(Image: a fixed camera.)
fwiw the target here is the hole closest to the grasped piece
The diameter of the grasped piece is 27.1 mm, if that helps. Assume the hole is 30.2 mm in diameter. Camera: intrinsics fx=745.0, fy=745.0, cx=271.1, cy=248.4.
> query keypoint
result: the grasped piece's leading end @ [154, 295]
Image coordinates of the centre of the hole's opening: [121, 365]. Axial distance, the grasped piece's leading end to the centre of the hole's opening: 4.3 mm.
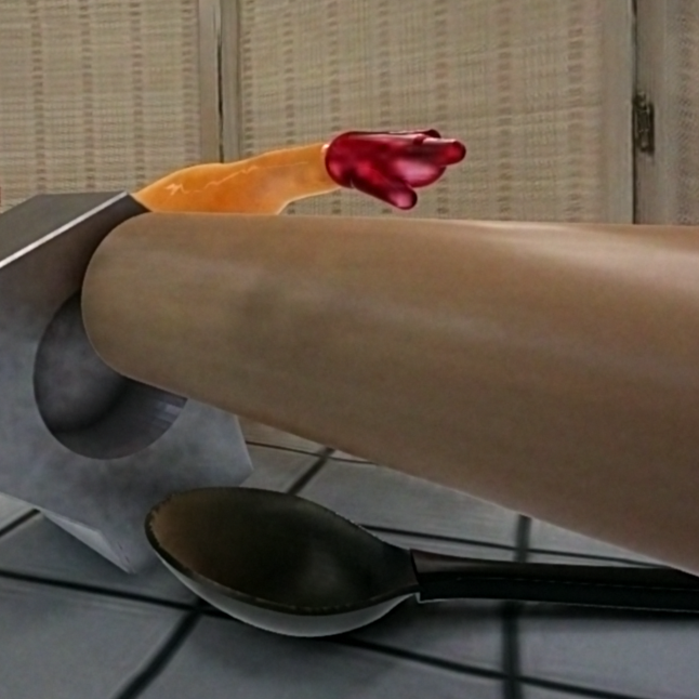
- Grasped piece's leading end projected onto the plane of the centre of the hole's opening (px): [140, 293]
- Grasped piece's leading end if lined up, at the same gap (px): [136, 370]
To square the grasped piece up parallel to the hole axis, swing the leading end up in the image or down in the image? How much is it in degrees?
1° down
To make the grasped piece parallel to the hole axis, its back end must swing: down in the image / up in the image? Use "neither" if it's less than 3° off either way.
neither
